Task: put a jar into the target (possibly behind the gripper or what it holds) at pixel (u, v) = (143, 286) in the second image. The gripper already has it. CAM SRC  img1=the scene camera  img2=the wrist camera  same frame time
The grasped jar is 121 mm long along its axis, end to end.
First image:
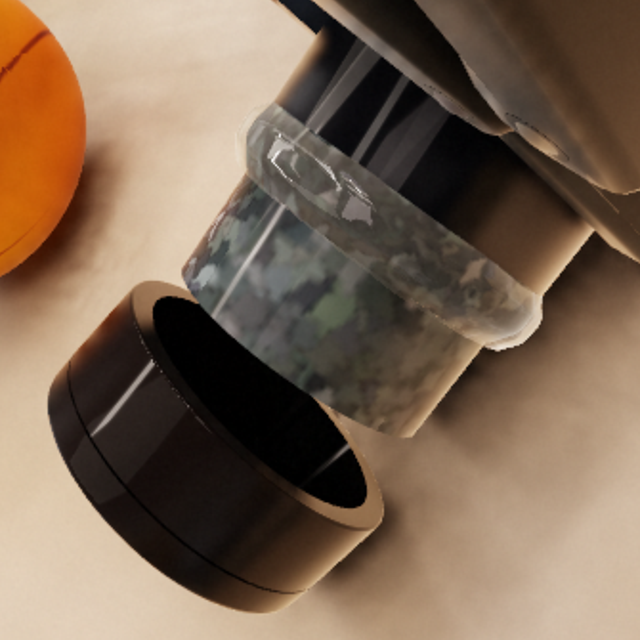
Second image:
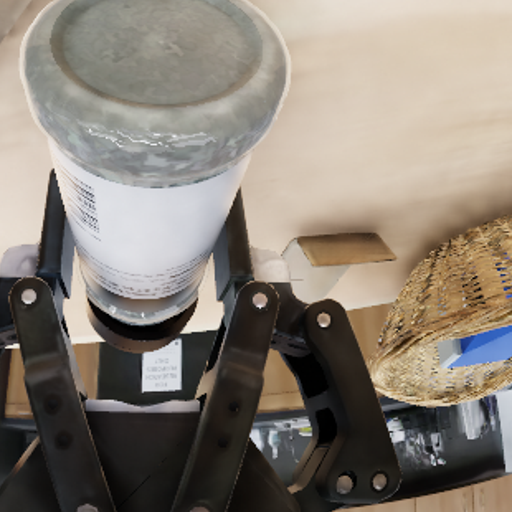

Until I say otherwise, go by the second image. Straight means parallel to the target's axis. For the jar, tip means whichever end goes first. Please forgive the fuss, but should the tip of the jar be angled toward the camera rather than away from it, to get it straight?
Yes

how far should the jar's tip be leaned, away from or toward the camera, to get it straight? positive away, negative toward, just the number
-7°

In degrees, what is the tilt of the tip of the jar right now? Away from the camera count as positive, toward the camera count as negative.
+7°

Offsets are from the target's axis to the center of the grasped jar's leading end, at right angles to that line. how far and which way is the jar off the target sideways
1.9 mm left

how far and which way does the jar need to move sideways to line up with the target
1.9 mm right

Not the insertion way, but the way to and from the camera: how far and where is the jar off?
0.6 mm too close to the camera

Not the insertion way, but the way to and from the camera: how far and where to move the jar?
0.6 mm farther from the camera

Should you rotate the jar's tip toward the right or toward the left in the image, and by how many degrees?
Toward the left, 5°
